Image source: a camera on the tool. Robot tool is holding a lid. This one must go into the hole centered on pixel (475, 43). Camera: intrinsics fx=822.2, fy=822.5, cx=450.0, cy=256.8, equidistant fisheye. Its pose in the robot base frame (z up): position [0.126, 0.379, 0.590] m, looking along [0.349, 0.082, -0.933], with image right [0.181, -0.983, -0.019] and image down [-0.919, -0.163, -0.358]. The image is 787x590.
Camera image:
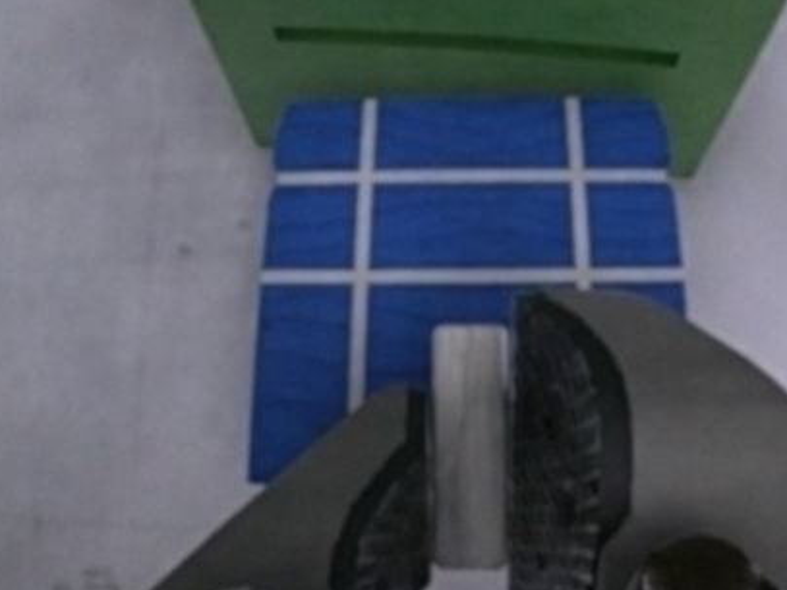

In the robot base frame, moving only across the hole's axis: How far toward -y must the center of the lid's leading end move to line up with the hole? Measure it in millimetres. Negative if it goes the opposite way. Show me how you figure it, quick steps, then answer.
Move to the right ≈ -0.3 mm, along [0.09, -0.99, -0.05]
Move further from the camera ≈ -11.5 mm, along [0.00, 0.05, -1.00]
y: -0.3 × -0.99 + -11.5 × 0.05 = -0.3 mm
Final answer: 0.3
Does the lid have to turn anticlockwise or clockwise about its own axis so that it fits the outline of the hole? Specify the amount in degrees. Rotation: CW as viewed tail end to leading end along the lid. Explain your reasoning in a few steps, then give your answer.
Across its leading end, its midline runs from [288, 106] to [654, 103]
Matched to the hole, that would run from [287, 105] to [654, 104]
So it's rolled about 1° anticlockwise
Final answer: clockwise, 1°
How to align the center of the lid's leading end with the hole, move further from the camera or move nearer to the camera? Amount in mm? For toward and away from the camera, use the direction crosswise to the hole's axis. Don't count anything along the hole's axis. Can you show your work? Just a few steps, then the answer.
Leading end at [471, 102], hole at [475, 43]
Gap along the axis ≈ 5.0 mm
Pushed straight in, it lands at [473, 79]
Its miss has a component of 36.4 px further from the camera
Scale that way ≈ 3.17 px/mm
Offset = 36.4 / 3.17 = 11.5 mm
Final answer: nearer, 11.5 mm
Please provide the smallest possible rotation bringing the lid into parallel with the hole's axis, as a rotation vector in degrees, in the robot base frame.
[0, 0, -5]
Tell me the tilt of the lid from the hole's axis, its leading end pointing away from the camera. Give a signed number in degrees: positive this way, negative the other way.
0
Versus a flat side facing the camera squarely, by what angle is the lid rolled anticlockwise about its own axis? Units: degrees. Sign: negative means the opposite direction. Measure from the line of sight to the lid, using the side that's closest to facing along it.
0
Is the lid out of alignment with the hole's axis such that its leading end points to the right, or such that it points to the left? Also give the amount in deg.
left, 5°
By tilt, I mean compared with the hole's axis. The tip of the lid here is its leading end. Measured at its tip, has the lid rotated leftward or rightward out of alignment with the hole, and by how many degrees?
Leftward, 5°
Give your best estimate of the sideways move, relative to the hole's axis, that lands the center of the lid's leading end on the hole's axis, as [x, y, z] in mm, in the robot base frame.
[0.0, -0.3, 11.5]
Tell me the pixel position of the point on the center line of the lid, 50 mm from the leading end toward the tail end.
[472, 377]
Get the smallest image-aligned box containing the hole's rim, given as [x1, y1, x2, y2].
[272, 26, 681, 68]
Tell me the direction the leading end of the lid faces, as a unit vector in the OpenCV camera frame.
[0.01, -0.93, 0.36]
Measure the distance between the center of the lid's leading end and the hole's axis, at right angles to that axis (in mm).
11.5 mm
